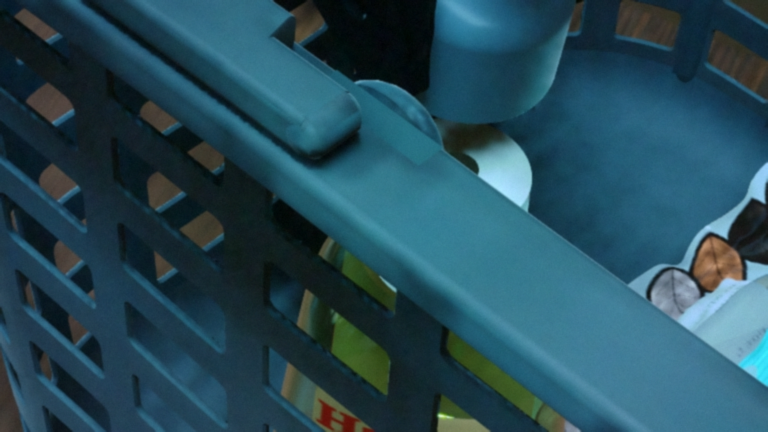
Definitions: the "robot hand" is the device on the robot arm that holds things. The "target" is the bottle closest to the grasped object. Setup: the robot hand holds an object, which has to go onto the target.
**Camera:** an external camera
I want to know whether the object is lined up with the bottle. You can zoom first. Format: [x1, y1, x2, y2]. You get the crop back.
[220, 0, 570, 350]
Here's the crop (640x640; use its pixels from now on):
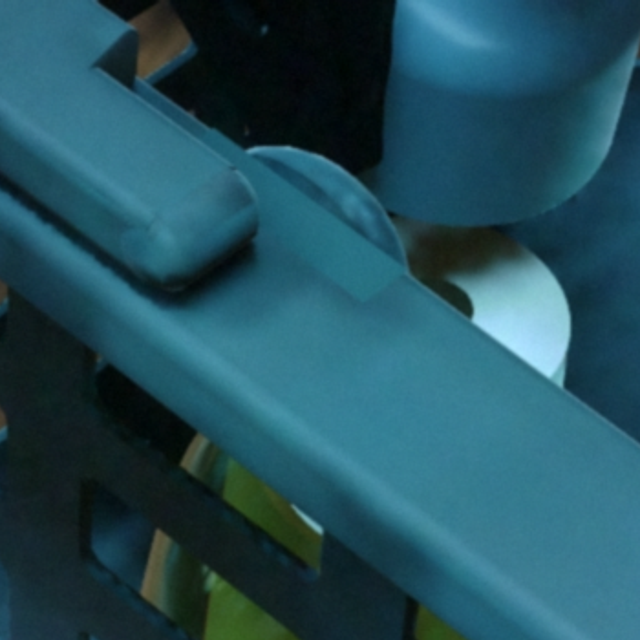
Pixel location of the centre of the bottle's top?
(434, 307)
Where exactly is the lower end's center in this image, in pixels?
(445, 91)
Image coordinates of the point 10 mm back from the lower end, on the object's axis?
(463, 25)
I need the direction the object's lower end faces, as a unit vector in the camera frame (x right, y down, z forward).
[-0.15, 0.58, 0.80]
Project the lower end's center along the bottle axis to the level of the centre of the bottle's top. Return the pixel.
(426, 225)
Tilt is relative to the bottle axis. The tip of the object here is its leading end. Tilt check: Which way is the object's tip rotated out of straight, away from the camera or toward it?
The tip is rotated 5° away from the camera.
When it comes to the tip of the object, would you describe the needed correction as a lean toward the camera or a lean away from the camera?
Toward
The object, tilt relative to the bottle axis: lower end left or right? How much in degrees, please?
5 deg left
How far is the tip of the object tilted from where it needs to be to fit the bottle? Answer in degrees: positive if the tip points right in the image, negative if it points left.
-5°
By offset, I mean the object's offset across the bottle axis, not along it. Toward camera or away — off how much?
11.2 mm away from the camera.
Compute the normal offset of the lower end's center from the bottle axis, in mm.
11.3
